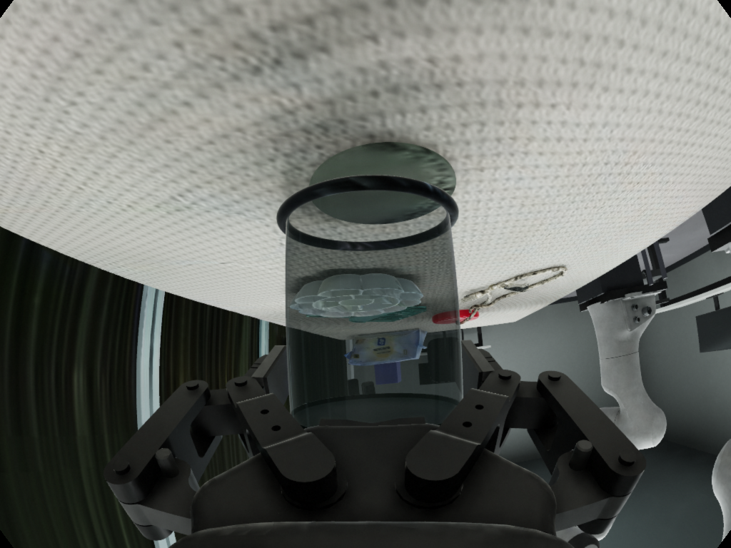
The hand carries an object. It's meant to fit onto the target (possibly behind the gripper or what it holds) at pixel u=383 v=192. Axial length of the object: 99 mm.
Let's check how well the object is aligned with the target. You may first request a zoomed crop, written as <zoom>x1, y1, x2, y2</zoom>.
<zoom>110, 110, 520, 520</zoom>
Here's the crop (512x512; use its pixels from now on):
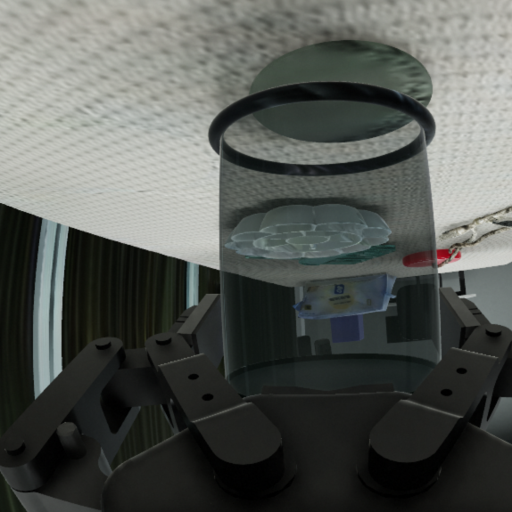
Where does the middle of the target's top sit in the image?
(341, 103)
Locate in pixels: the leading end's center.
(321, 132)
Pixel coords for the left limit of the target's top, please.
(250, 111)
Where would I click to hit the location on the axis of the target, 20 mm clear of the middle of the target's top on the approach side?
(345, 145)
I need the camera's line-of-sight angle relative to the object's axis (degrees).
67°
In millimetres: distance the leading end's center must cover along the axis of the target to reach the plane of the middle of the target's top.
13.4 mm
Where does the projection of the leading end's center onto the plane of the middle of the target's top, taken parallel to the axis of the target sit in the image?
(319, 104)
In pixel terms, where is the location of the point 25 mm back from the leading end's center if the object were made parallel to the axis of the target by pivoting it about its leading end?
(324, 190)
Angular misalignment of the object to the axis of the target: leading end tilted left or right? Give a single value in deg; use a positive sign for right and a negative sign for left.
1
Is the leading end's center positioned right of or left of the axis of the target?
left
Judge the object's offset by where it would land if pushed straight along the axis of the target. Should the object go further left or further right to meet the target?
right
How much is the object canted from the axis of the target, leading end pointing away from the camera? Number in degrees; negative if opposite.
-5
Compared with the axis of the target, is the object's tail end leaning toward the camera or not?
no
